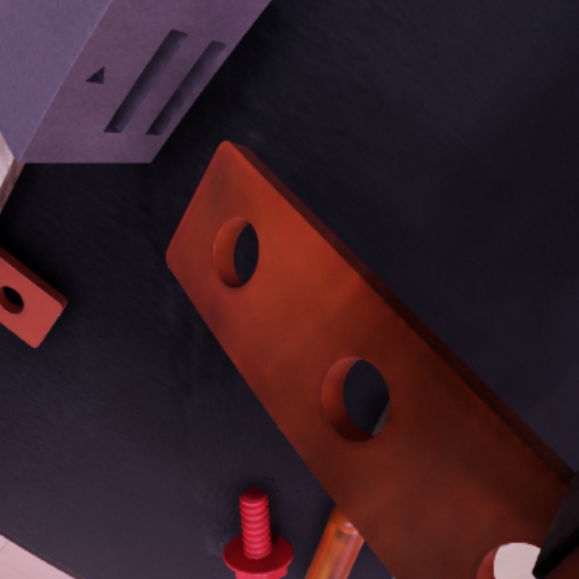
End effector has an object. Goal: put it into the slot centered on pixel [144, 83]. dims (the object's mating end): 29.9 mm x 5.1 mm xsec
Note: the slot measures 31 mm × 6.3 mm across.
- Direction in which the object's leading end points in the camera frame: [-0.55, -0.55, 0.63]
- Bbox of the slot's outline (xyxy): [103, 28, 189, 133]
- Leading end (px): (201, 201)
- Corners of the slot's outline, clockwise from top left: (171, 28), (189, 33), (121, 133), (103, 132)

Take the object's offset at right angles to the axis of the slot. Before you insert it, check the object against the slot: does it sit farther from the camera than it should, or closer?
Closer
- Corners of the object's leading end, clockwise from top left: (222, 136), (242, 142), (182, 258), (163, 257)
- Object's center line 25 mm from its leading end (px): (262, 278)

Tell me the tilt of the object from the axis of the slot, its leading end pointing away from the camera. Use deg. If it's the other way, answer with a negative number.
+22.0

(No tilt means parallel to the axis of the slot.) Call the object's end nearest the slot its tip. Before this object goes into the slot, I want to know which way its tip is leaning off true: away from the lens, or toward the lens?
Away from the lens
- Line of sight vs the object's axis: 44.0 degrees

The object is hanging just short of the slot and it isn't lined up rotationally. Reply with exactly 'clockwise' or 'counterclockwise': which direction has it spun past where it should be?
counterclockwise

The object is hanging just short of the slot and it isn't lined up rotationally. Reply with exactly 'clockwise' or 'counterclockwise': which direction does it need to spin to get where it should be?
clockwise
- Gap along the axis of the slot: 34.3 mm
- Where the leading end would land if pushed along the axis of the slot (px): (119, 92)
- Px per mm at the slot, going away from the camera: 2.5
